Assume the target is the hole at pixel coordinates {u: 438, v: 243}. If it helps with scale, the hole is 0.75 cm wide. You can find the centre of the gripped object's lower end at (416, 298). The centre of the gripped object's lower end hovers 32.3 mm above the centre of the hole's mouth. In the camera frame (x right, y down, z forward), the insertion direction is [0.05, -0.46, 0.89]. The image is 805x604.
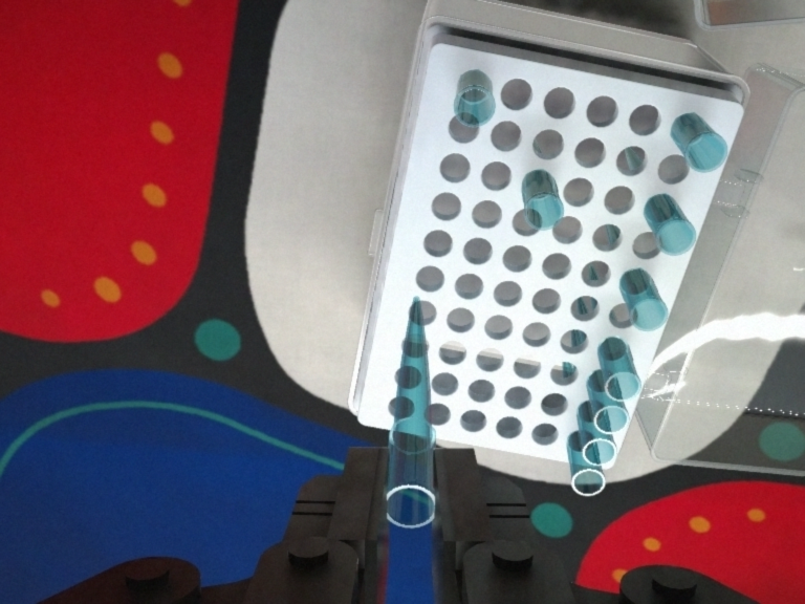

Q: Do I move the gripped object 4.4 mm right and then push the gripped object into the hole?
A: Yes. It's already straight, so go ahead.
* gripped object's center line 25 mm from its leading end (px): (414, 356)
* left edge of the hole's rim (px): (423, 242)
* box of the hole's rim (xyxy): [423, 230, 452, 256]
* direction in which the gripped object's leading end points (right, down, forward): [0.03, -0.47, 0.88]
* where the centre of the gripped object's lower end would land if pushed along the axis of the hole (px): (421, 242)
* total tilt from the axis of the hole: 1.6°
